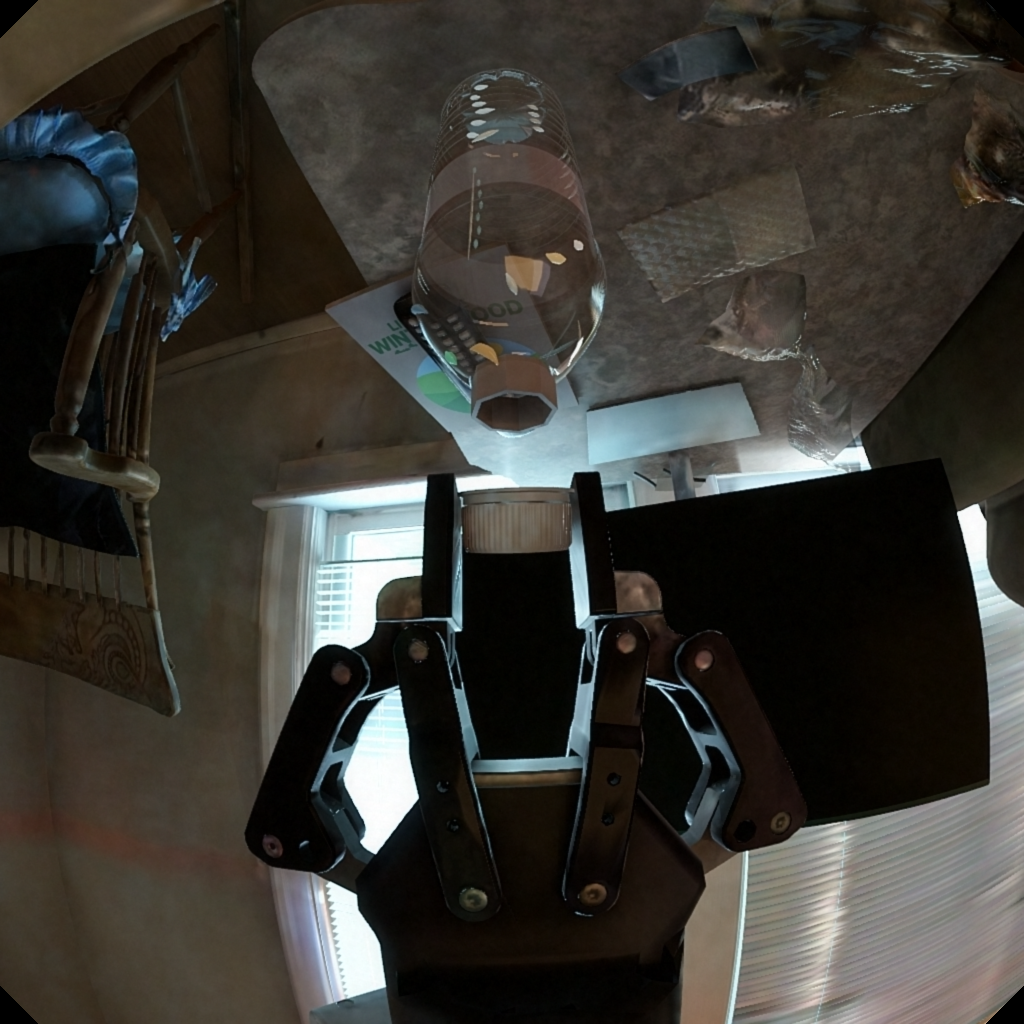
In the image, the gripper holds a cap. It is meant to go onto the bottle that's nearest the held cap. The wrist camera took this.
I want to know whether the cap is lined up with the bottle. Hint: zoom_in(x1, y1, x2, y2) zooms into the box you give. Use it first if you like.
zoom_in(420, 350, 650, 580)
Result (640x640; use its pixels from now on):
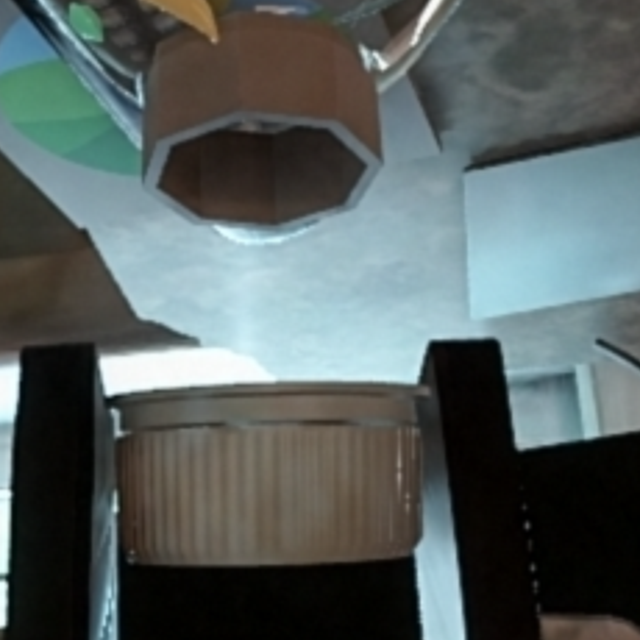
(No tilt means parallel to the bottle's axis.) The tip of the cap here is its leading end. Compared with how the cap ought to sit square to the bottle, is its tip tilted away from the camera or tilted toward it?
Toward it
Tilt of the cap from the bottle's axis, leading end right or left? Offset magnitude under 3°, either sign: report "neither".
neither
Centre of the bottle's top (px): (261, 176)
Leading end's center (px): (266, 390)
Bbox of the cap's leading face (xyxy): [103, 376, 429, 402]
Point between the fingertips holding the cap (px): (264, 379)
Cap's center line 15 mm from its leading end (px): (270, 550)
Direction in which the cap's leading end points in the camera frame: [-0.03, -1.00, 0.03]
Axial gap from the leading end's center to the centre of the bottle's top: 22.9 mm
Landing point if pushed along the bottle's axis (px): (259, 179)
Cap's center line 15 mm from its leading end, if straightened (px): (271, 545)
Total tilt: 17°
